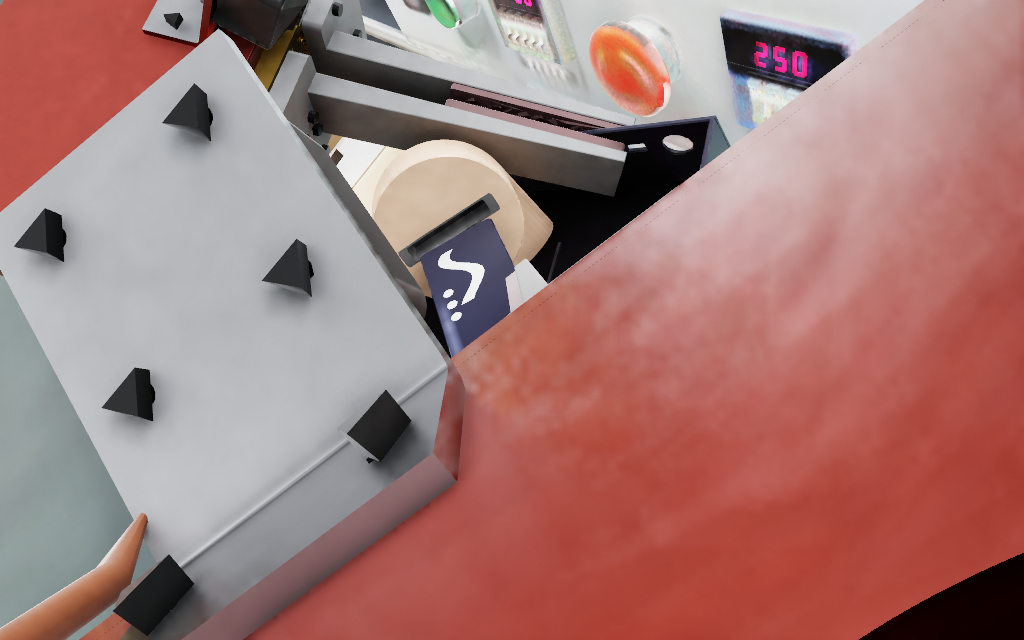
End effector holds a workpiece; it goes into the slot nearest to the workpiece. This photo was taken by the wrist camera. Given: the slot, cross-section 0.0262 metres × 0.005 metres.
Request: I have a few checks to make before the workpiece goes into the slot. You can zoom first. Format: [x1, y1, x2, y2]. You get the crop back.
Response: [340, 150, 530, 340]
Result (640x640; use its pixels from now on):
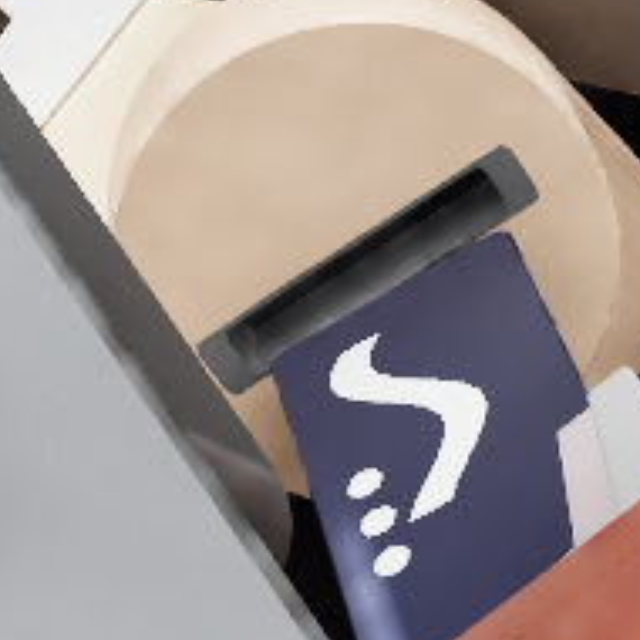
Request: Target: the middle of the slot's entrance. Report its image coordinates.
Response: (366, 271)
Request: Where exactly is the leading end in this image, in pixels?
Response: (389, 298)
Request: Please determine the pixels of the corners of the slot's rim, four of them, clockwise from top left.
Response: (221, 332), (480, 163), (512, 210), (255, 377)
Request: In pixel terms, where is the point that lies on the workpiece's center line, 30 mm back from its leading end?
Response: (474, 506)
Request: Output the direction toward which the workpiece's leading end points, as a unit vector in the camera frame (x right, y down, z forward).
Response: [-0.27, -0.60, 0.76]
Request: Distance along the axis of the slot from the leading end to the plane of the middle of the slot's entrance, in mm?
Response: 4 mm
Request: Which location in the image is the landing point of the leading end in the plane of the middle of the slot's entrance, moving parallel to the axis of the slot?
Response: (386, 282)
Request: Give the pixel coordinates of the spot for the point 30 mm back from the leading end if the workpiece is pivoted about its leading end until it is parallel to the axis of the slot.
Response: (423, 443)
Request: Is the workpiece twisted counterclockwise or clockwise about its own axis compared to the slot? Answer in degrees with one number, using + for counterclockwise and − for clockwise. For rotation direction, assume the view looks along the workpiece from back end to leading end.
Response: -4
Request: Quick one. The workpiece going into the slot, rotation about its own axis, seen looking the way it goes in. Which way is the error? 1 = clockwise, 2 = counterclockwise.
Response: 1
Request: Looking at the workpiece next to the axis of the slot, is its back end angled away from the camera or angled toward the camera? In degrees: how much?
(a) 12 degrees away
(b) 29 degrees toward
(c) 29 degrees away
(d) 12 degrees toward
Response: a
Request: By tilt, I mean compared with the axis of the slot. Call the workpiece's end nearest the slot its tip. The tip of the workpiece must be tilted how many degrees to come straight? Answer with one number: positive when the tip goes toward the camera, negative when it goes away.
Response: -12°
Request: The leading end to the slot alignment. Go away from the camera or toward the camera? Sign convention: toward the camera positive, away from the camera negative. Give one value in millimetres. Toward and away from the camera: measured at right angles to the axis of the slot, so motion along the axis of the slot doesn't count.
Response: 1
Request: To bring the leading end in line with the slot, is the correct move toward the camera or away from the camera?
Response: Toward
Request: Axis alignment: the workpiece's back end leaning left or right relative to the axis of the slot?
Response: Right
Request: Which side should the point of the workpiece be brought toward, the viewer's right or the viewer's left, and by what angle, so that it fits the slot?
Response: The viewer's right, 5°
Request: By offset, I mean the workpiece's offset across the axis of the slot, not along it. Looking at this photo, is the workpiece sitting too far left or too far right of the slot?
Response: It's sitting too far right.
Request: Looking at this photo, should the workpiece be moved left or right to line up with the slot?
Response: It should be moved left.
